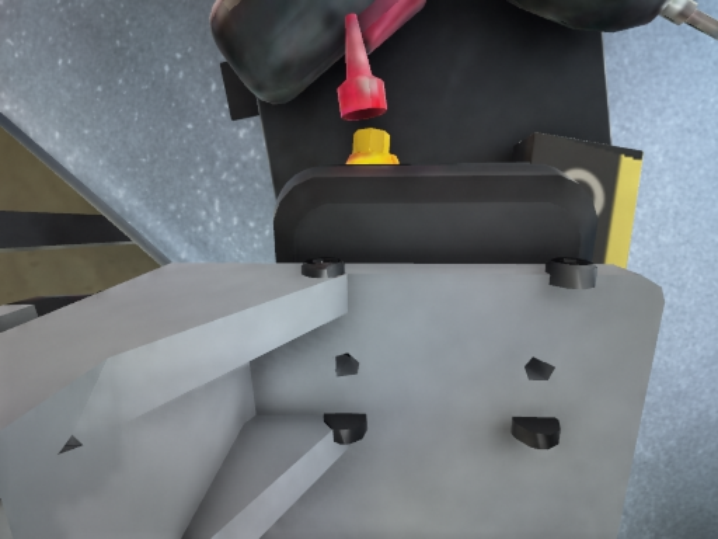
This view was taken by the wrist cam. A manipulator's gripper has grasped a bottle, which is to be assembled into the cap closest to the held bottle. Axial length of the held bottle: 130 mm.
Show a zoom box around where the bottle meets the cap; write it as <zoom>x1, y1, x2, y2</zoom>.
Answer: <zoom>310, 40, 460, 190</zoom>
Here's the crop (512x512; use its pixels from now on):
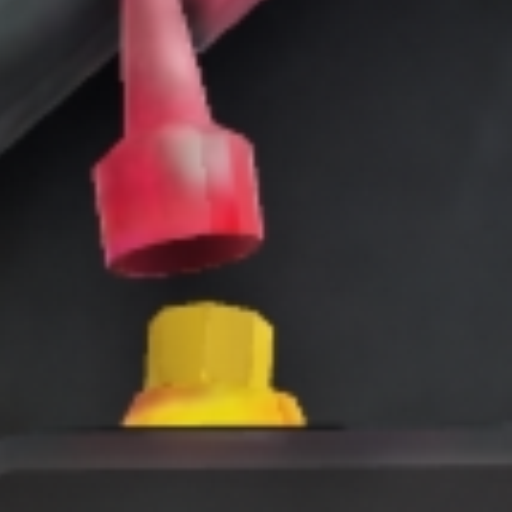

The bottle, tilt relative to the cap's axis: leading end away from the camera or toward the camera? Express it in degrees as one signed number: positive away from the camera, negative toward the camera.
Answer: 11.1

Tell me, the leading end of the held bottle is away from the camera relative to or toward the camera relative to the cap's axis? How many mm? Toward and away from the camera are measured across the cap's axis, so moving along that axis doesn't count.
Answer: Unclear from this view: somewhere between 12 mm toward and 1 mm toward. I'd look again from closer, or from another side.

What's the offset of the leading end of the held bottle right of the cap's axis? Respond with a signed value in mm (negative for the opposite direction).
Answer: 2

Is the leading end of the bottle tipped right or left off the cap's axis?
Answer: Right

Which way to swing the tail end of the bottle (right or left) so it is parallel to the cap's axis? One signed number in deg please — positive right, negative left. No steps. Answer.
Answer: 9.7

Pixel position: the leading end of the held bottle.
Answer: (210,326)

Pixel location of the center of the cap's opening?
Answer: (184,253)

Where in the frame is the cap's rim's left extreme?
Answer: (118,263)

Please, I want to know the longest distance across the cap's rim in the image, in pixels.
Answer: 133

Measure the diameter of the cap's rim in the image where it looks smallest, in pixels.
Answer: 31

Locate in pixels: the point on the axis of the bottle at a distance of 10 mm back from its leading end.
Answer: (206,407)

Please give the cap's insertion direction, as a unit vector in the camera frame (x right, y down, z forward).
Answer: [-0.13, -0.97, -0.19]

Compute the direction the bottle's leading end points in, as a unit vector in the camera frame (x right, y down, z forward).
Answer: [0.05, -1.00, -0.01]

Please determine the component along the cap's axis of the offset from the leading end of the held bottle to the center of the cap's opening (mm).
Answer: 10

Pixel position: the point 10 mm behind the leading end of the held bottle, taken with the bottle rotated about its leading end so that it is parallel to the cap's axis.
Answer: (220,409)

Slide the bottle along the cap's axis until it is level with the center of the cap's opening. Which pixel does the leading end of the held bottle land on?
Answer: (201,244)
